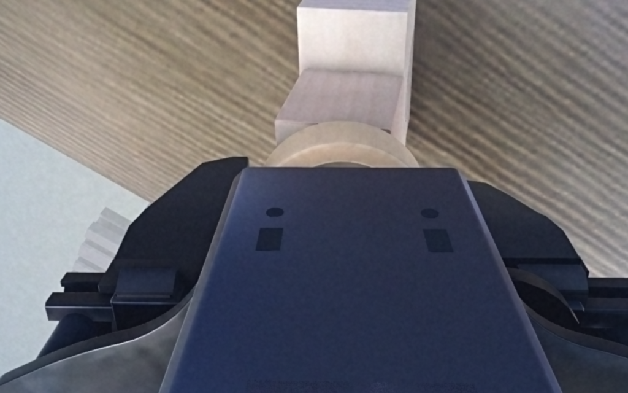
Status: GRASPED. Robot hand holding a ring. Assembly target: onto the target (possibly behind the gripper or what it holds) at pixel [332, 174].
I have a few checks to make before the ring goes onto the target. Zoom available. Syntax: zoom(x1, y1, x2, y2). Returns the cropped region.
zoom(170, 60, 470, 360)
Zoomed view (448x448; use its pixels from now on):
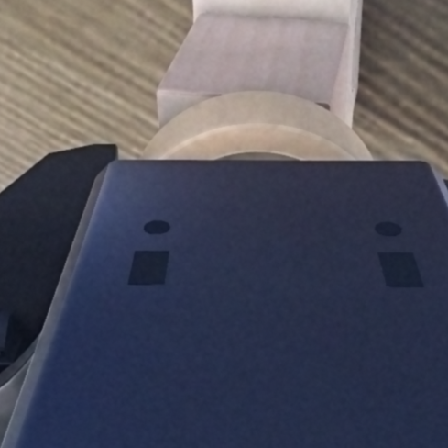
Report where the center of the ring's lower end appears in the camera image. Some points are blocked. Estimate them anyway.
(254, 211)
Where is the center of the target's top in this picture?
(242, 171)
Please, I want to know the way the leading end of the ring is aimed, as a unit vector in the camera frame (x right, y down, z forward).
[0.03, -0.42, 0.91]
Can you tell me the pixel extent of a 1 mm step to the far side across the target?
4.9
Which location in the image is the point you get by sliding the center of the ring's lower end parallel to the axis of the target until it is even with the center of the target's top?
(262, 187)
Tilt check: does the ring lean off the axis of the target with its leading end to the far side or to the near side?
Far side
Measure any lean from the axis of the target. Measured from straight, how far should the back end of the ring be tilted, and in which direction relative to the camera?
14°, away from the camera
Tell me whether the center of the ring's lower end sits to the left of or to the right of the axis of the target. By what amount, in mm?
4.0 mm right
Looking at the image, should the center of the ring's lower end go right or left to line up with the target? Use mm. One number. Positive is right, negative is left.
-4.0
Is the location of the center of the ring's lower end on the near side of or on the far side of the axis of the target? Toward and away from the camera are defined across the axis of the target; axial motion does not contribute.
Far side
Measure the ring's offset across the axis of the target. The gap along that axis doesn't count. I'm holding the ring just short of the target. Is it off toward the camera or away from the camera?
It's off away from the camera.
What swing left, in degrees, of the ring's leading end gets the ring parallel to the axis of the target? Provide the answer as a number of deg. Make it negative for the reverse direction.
-8
